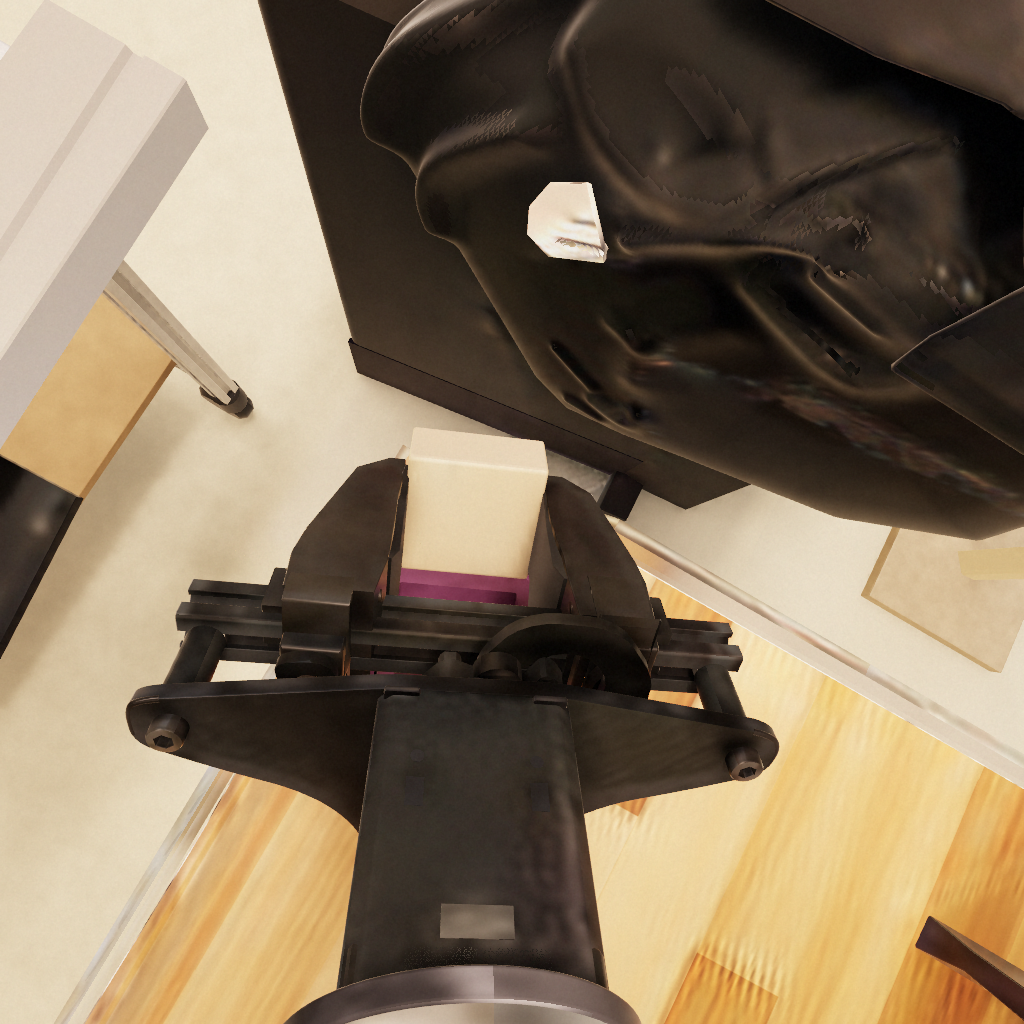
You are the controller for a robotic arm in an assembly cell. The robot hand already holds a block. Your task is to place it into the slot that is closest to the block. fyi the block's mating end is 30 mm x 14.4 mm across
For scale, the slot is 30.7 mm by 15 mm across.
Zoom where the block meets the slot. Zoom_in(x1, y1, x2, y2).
zoom_in(340, 400, 620, 680)
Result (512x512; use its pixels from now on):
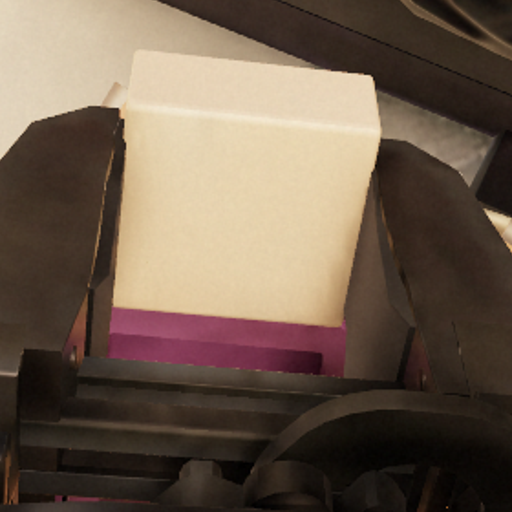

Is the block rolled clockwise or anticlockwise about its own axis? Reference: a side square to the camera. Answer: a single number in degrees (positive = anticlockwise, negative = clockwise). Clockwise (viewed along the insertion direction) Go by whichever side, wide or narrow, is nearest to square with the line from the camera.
4

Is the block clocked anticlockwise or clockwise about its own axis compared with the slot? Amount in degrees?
0 deg

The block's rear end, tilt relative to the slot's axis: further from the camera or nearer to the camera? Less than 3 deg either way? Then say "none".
Nearer

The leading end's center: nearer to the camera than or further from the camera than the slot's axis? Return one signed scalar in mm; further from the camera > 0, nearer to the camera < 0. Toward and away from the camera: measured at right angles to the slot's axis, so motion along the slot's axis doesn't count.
0
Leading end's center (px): [227, 287]
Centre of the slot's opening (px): [216, 373]
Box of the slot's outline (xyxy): [99, 332, 329, 417]
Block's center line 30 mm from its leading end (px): [255, 91]
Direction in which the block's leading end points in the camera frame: [-0.15, 0.82, 0.55]
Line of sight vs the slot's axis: 54 deg
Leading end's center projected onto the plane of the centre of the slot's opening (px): [215, 372]
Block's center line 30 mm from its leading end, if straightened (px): [257, 80]
